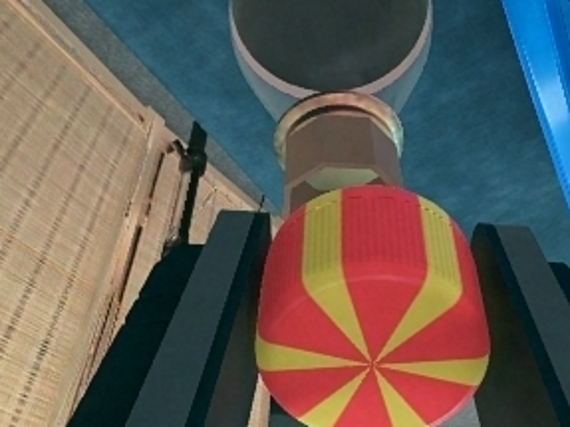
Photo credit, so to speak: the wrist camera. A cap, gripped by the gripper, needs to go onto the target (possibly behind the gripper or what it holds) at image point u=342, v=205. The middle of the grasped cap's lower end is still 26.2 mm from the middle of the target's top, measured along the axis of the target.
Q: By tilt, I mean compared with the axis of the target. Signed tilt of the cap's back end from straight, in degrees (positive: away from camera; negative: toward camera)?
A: -19.6°

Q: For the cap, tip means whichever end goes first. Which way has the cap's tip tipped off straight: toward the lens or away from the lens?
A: Away from the lens, by 19.6°.

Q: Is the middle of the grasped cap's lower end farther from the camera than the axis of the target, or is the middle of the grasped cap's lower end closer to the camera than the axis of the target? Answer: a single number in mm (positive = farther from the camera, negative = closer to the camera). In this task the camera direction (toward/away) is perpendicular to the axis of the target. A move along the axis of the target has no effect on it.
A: -13

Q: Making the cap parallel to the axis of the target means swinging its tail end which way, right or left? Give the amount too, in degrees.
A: 2.4° right

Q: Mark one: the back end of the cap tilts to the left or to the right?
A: left

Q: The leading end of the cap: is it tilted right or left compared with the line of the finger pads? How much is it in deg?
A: 0.0°

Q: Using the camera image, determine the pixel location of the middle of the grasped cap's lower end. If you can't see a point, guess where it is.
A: [368, 276]

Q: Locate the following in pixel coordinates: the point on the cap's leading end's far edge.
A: [372, 354]

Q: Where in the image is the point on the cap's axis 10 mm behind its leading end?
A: [370, 320]

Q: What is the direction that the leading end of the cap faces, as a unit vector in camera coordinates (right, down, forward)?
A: [0.01, -0.41, 0.91]

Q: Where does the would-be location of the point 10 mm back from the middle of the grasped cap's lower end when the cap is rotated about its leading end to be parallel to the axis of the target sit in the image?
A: [374, 336]

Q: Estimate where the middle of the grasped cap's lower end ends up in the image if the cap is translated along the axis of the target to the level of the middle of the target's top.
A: [357, 159]
